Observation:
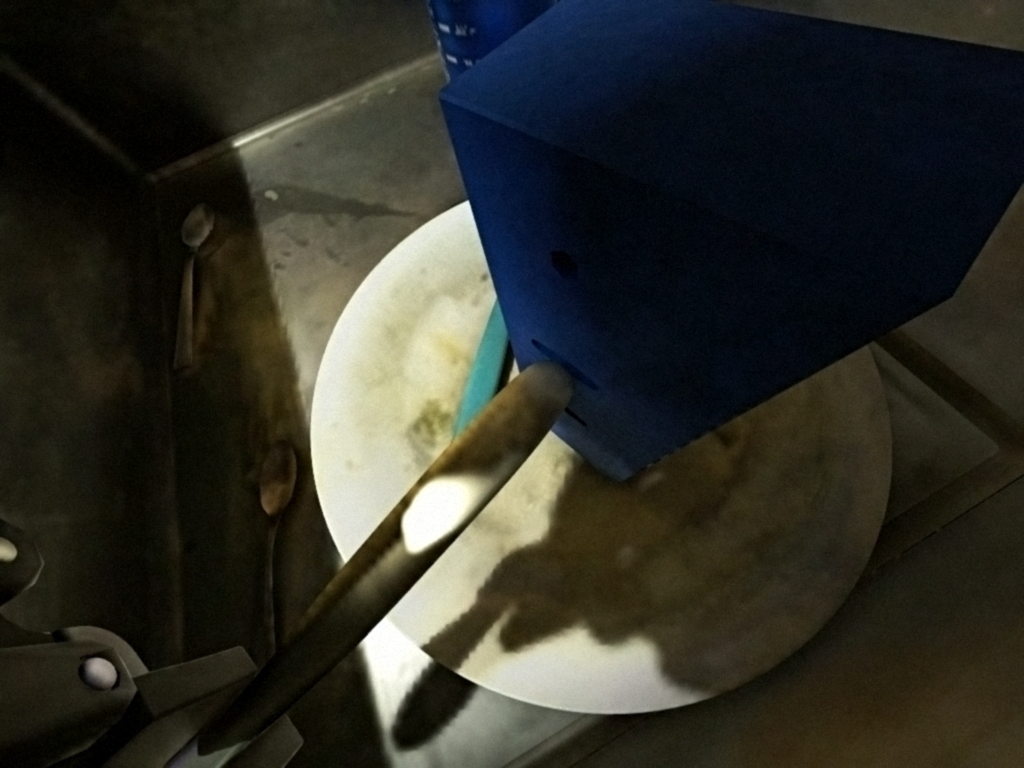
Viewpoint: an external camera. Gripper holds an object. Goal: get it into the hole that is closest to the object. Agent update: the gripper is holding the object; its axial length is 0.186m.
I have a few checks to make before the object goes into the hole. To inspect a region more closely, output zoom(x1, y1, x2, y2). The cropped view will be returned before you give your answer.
zoom(390, 270, 660, 540)
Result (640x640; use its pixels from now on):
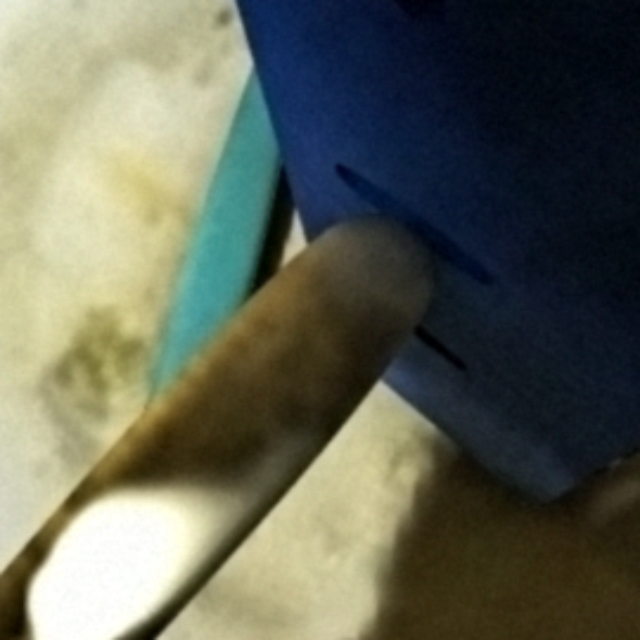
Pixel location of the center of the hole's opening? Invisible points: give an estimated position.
(410, 223)
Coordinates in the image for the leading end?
(410, 229)
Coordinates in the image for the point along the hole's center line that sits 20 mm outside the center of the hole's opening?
(282, 362)
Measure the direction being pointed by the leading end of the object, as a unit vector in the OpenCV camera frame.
[0.67, -0.73, 0.11]
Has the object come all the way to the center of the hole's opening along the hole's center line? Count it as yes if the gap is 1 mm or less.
Yes
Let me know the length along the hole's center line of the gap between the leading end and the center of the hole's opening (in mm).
0.6 mm
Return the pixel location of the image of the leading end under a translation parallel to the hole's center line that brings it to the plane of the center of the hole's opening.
(414, 225)
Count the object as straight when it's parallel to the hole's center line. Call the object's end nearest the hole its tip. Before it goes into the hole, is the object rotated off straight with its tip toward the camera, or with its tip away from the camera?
It's rotated with its tip toward the camera.
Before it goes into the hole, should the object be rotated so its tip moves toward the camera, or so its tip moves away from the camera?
It should be rotated so its tip moves away from the camera.
